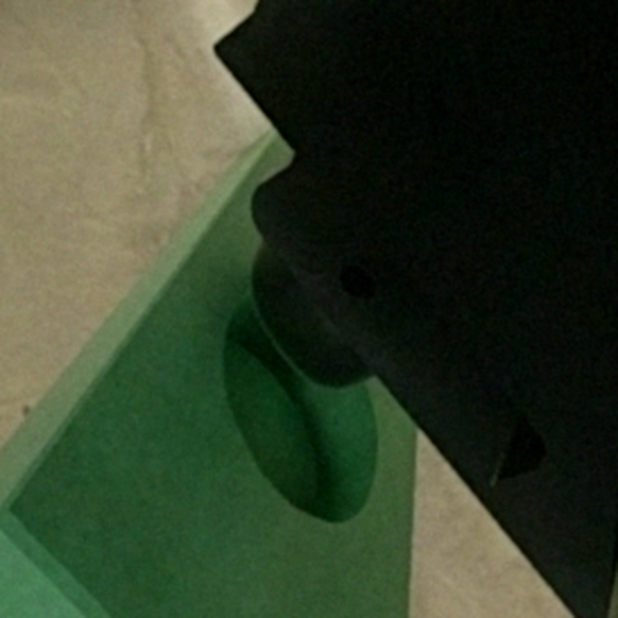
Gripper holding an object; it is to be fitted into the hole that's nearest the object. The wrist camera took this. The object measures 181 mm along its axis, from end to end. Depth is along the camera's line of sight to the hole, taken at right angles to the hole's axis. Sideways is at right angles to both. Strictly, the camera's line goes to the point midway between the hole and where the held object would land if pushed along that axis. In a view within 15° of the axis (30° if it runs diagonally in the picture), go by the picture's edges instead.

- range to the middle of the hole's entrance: 13.1 cm
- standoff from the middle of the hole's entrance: 2.1 mm
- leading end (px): [286, 325]
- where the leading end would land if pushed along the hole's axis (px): [274, 335]
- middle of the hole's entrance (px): [305, 391]
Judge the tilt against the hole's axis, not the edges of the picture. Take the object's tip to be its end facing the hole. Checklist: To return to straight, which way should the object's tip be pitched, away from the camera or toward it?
The tip should be pitched 6.0° away from the camera.
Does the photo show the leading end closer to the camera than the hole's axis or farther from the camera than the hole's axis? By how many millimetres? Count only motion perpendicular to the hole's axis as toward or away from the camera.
0.7 mm farther
